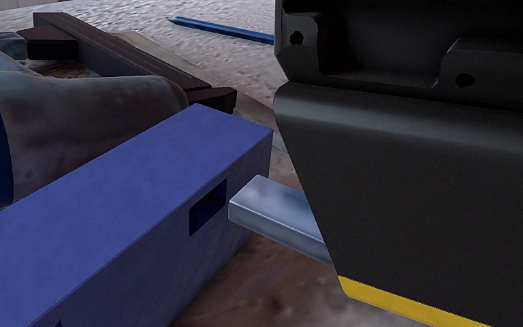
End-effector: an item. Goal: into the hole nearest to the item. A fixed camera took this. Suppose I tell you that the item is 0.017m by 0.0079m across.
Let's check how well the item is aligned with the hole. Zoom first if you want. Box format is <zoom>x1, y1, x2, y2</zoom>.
<zoom>140, 100, 340, 300</zoom>
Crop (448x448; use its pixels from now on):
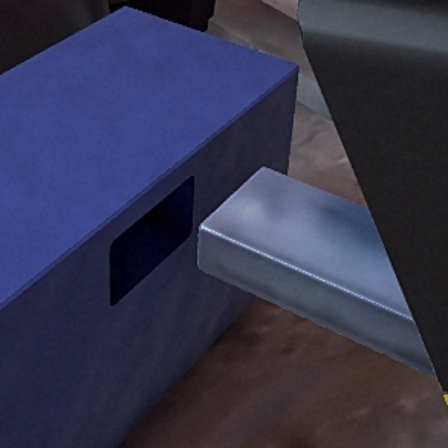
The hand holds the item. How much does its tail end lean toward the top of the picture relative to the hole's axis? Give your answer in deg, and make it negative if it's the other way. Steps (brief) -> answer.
Leading end at x=229, y=215
20 mm back along its center line: x=359, y=270
If it were straight, that would be at x=359, y=269
The difference has a component of 1.4 px toward the bottom of the picture
At about 7.7 px/mm, that's 1.4 / 7.7 = 0.2 mm
Its tail end leans asin(0.2 / 20) = 1° that way, so its leading end points toward the top of the picture
=> -1
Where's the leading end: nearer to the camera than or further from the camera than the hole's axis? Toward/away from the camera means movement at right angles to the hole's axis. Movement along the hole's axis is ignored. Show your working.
Leading end at x=229, y=215, hole at x=153, y=238
Gap along the axis ≈ 11.0 mm
Pushed straight in, it lands at x=163, y=187
Its miss has a component of 11.8 px nearer to the camera
Scale that way ≈ 3.14 px/mm
Offset = 11.8 / 3.14 = 3.8 mm
=> Nearer
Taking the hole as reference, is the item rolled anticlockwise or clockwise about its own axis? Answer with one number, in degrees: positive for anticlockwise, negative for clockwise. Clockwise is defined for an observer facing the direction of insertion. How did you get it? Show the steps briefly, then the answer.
Across its leading end, its midline runs from x=227, y=237 to x=230, y=192
Matched to the hole, that would run from x=227, y=237 to x=231, y=191
So it's rolled about 1° anticlockwise
=> 1
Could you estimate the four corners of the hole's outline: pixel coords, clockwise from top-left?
x=109, y=244, x=195, y=172, x=192, y=234, x=109, y=309
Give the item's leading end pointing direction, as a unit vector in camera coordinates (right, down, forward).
[-0.86, -0.34, 0.38]
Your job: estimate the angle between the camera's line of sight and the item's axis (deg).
67
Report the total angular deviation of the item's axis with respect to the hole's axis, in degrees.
1
